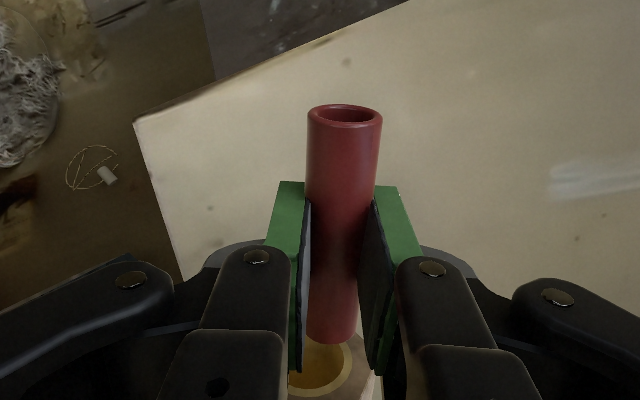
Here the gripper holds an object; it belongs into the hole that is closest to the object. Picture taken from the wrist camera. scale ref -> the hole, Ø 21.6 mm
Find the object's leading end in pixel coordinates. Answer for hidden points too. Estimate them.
(328, 323)

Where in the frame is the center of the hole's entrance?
(307, 356)

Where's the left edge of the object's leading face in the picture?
(300, 321)

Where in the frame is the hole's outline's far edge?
(310, 329)

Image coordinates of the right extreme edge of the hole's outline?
(344, 359)

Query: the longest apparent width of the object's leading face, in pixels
57 px

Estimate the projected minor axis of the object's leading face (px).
42 px

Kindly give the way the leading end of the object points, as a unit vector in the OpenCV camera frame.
[-0.05, 0.88, 0.47]

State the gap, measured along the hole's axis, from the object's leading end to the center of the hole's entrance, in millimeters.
5.7 mm

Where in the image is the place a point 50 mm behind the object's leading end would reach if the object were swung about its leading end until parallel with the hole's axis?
(340, 175)

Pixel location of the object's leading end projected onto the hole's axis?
(308, 343)

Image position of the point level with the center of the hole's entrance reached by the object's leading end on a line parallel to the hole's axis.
(327, 337)

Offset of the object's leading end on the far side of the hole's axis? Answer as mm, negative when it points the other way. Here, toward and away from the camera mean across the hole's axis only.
8.2

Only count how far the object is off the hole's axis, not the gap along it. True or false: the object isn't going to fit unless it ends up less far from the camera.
True

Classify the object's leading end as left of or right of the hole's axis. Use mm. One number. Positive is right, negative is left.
5.6

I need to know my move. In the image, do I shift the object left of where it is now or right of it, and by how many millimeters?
Left of it, 5.6 mm

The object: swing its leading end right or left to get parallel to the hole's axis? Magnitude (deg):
0°
